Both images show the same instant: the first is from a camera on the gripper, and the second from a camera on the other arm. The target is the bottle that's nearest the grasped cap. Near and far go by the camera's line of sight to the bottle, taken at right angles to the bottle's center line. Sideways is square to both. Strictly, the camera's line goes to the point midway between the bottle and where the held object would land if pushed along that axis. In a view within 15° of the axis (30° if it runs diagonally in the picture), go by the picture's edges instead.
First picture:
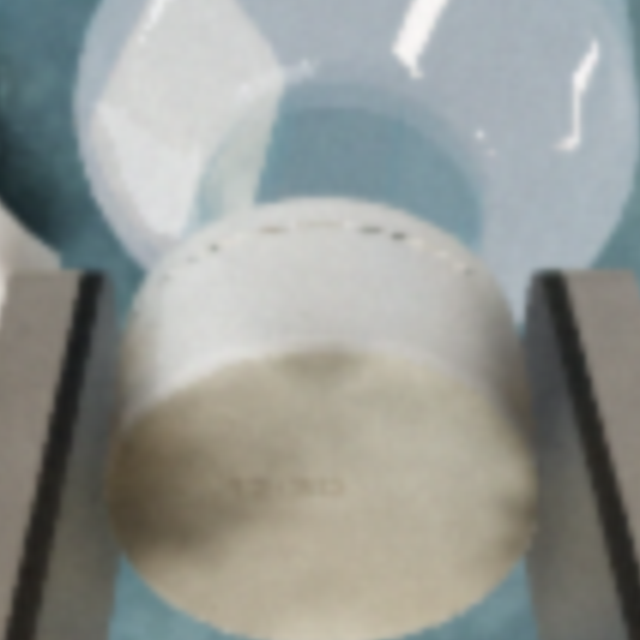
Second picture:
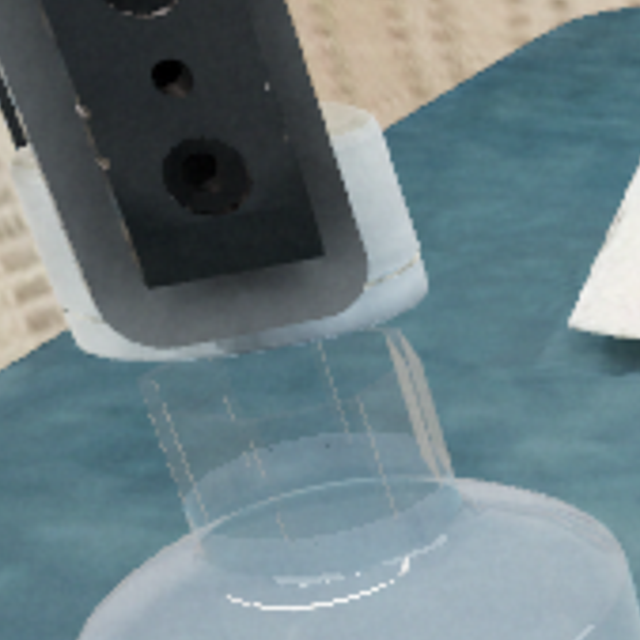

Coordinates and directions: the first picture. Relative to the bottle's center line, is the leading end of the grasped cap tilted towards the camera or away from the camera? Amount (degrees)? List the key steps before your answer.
If it were straight, the grasped cap would be seen about 40° from end-on
It's seen about 40° from end-on
Its back end leans 40 - 40 = 0°
Final answer: 0 degrees

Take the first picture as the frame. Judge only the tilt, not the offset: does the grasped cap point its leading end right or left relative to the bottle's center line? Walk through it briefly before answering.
Leading end at (320, 358)
10 mm back along its center line: (321, 444)
If it were straight, that would be at (306, 442)
The difference has a component of 15.5 px right
At about 13.37 px/mm, that's 15.5 / 13.37 = 1.2 mm
Its back end leans asin(1.2 / 10) = 7° that way, so its leading end points left
Final answer: Left
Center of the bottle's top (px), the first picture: (324, 315)
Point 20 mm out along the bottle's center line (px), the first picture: (295, 482)
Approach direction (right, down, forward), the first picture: [0.11, -0.65, 0.76]
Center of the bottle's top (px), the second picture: (279, 369)
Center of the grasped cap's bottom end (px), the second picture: (258, 313)
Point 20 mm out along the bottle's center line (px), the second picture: (214, 174)
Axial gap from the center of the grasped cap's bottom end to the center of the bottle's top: 5.9 mm
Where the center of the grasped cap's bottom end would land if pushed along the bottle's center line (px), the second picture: (277, 368)
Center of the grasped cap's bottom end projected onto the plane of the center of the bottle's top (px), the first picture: (328, 314)
